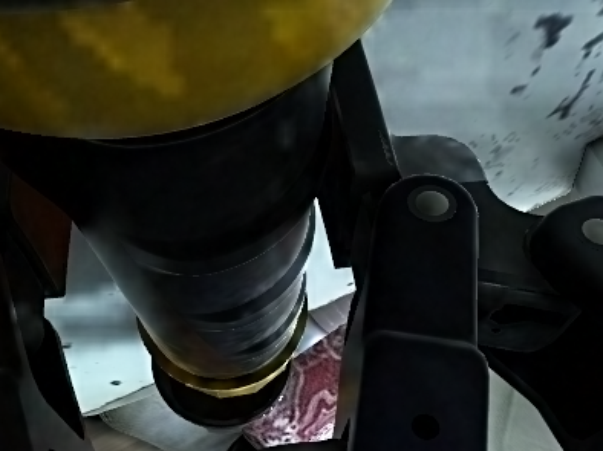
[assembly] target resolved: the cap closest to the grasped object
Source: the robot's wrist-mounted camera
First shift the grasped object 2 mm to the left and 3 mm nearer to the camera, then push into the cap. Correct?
Not yet. Tilt the grasped object's rear end 4° to the right and 5° further from the camera, pivoting on its leading end. Then make that move, and push it straight in.

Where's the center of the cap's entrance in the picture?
(222, 357)

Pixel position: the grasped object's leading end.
(227, 331)

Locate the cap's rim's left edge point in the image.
(157, 359)

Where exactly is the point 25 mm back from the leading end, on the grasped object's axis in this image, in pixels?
(221, 306)

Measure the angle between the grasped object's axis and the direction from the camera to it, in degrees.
17

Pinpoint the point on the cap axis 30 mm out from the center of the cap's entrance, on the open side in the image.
(220, 326)

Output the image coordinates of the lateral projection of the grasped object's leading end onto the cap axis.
(221, 340)
